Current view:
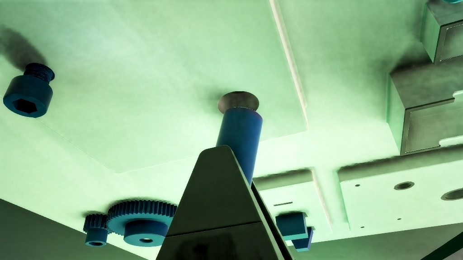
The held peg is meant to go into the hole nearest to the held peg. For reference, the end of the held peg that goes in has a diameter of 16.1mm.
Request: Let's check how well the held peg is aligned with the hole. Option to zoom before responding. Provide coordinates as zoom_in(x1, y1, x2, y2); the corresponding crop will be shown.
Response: zoom_in(170, 60, 290, 180)
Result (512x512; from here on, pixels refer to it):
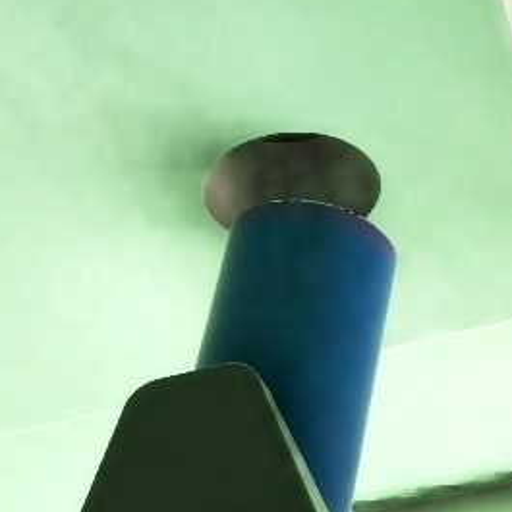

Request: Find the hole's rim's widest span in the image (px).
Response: 176 px

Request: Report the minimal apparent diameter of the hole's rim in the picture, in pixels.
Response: 110 px

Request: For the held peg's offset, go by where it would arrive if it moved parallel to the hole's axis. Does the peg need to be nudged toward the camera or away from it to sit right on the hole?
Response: Toward it

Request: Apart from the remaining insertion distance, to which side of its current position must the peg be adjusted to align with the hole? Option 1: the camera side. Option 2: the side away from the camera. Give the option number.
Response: 1

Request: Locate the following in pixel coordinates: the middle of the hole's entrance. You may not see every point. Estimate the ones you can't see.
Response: (291, 192)

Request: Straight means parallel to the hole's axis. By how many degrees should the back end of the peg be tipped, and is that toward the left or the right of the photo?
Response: 13.7°, toward the right.

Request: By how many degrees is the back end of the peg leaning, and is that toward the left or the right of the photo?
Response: 13.7°, toward the left.

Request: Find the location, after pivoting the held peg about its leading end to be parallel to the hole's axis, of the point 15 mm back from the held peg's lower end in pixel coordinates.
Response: (323, 380)

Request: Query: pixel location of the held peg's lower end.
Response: (313, 245)

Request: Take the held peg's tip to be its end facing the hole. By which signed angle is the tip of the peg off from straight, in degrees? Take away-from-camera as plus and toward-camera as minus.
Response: -4.5°

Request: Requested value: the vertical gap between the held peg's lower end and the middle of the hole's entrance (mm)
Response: 5 mm

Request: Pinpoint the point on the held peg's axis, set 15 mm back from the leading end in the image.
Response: (283, 385)

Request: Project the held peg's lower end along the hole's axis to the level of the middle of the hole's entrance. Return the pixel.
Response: (310, 203)

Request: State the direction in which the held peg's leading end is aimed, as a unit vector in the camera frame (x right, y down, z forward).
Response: [0.20, -0.85, 0.49]

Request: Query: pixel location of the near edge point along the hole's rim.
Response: (287, 133)

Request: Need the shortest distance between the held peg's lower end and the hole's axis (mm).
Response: 3 mm
